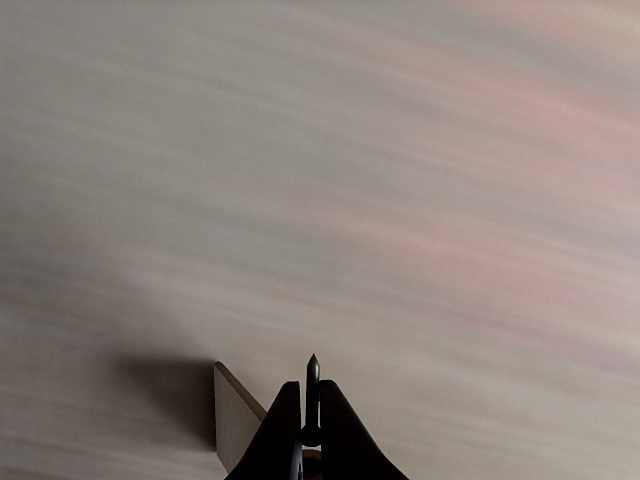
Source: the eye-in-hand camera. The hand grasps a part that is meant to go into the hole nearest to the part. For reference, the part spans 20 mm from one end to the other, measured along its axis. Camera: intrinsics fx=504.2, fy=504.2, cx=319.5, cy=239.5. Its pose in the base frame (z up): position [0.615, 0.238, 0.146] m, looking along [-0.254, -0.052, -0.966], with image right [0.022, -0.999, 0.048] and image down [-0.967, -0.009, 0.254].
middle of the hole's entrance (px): [308, 467]
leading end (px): [311, 438]
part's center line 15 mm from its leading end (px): [313, 374]

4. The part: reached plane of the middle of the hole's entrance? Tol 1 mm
no
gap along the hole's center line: 8.9 mm
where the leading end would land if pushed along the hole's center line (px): [310, 473]
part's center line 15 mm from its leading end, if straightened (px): [312, 375]

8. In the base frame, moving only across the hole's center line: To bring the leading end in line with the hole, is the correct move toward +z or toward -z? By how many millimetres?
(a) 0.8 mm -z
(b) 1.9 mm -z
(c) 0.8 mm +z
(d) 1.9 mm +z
b

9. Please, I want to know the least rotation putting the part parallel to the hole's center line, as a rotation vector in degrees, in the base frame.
[0, -1, 1]

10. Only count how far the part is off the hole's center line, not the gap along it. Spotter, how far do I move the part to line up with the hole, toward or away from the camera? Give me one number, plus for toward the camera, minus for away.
-1.9 mm

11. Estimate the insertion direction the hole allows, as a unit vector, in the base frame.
[-1.00, 0.00, 0.00]

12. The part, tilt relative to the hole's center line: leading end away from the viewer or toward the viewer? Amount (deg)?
1.4 degrees toward

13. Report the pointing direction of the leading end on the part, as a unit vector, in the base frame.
[-1.00, 0.01, 0.02]

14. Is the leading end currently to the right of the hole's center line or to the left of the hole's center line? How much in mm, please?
0.4 mm right
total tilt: 1.5 degrees
